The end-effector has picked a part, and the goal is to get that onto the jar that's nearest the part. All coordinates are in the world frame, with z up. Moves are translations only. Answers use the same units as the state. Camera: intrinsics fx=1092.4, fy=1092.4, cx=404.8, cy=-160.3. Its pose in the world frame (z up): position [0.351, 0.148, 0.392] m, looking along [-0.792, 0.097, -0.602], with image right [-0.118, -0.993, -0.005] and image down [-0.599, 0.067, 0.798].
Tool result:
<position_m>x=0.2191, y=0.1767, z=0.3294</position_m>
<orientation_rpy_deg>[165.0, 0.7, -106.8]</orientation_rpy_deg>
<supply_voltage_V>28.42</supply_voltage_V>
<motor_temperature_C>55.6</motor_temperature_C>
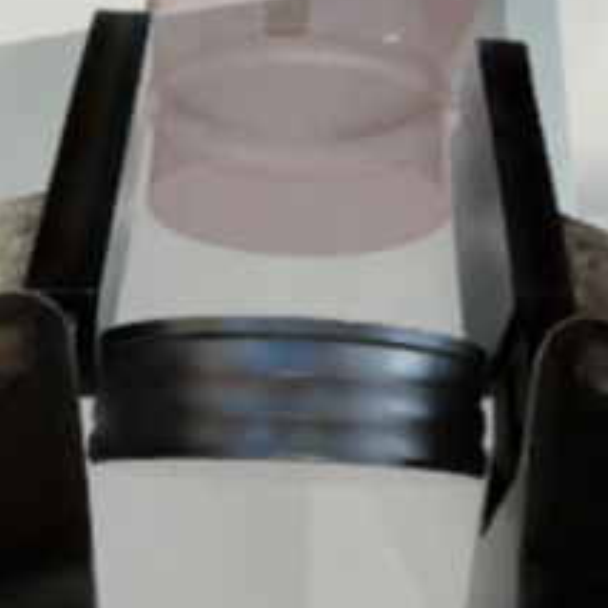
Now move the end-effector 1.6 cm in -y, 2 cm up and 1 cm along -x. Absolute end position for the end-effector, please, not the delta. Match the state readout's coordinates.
x=0.2091, y=0.1607, z=0.3494
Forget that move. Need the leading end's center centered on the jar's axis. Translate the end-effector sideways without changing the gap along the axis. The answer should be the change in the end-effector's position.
x=-0.0005, y=0.0002, z=0.0000
